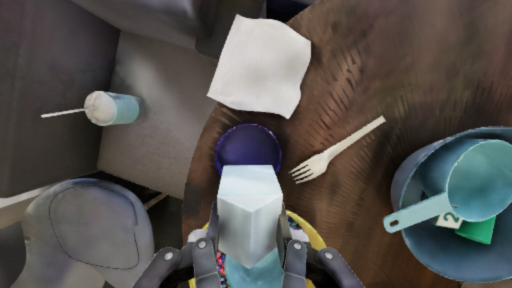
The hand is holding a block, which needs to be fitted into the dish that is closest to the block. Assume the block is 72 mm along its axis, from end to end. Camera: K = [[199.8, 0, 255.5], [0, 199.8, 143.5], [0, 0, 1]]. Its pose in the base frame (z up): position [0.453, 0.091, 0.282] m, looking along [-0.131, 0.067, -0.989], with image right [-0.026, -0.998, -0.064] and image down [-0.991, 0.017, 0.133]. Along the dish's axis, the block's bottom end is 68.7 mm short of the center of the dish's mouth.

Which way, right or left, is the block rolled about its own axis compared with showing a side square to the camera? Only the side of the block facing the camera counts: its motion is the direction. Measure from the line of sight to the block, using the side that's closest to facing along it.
Right

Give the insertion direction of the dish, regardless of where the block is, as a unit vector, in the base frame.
[0.00, 0.00, -1.00]

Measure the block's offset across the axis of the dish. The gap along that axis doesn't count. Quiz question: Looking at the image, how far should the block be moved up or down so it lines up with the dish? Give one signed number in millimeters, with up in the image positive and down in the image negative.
+16.8 mm

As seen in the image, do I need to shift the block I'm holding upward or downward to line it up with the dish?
upward

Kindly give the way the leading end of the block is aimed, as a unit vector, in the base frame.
[0.20, 0.15, -0.97]

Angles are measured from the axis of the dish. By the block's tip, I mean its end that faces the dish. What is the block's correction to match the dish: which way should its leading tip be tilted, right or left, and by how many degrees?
Right, 9 degrees

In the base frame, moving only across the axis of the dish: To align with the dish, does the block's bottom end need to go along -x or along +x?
+x

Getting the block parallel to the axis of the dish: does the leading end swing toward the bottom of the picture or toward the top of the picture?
Down

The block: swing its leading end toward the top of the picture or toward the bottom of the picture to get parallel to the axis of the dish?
Down

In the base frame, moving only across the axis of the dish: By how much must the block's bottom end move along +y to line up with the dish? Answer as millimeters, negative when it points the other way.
6.3

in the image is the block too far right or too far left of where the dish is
too far right

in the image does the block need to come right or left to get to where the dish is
left

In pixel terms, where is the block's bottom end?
(247, 187)

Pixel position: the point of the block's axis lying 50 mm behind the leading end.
(250, 220)

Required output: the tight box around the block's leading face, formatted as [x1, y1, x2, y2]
[223, 164, 272, 208]

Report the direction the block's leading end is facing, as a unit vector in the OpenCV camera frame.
[-0.10, -0.33, 0.94]

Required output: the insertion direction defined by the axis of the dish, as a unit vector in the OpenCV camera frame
[0.06, -0.13, 0.99]

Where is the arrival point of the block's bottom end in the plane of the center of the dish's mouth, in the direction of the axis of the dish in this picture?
(252, 169)

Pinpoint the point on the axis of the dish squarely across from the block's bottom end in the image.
(240, 171)

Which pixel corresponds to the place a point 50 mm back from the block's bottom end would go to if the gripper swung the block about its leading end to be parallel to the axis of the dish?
(240, 209)
